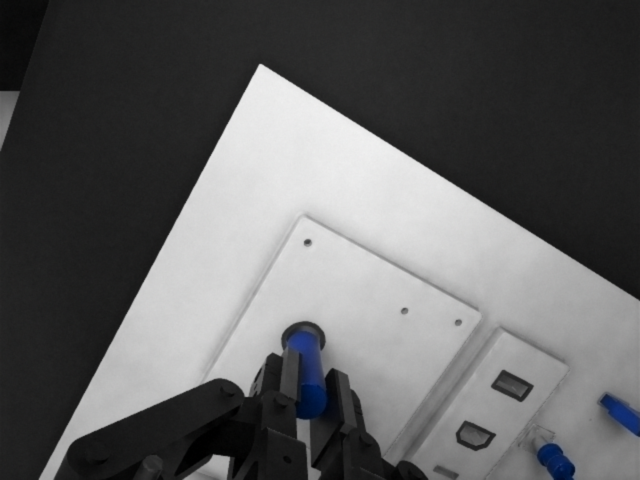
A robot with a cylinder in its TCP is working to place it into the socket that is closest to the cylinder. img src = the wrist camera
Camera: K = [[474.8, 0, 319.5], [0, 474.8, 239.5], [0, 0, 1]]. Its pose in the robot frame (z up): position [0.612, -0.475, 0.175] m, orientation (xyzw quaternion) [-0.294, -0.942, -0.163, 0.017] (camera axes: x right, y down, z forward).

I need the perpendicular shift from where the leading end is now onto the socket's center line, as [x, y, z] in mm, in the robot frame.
[-0.5, -0.2, 0.0]
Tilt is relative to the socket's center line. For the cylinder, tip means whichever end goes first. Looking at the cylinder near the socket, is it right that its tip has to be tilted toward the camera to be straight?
Yes
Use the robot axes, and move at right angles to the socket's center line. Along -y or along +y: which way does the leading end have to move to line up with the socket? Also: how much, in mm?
-y, 0.2 mm
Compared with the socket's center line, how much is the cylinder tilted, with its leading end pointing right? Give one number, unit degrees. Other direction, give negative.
3
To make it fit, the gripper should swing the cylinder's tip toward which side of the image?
Left
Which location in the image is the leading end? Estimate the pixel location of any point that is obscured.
(303, 346)
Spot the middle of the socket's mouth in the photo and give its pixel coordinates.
(303, 341)
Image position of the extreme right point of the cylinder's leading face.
(319, 343)
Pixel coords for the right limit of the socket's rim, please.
(320, 337)
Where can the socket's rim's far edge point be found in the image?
(305, 356)
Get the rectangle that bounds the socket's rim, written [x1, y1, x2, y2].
[285, 325, 320, 356]
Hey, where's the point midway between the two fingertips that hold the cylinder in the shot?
(306, 387)
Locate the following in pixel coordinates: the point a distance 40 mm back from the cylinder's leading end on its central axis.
(306, 389)
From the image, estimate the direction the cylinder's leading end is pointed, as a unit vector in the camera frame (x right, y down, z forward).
[-0.07, -0.23, 0.97]
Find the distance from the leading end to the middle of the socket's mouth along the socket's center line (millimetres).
4.0 mm
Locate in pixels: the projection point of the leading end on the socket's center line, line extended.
(303, 345)
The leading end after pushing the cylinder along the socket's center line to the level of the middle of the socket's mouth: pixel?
(302, 342)
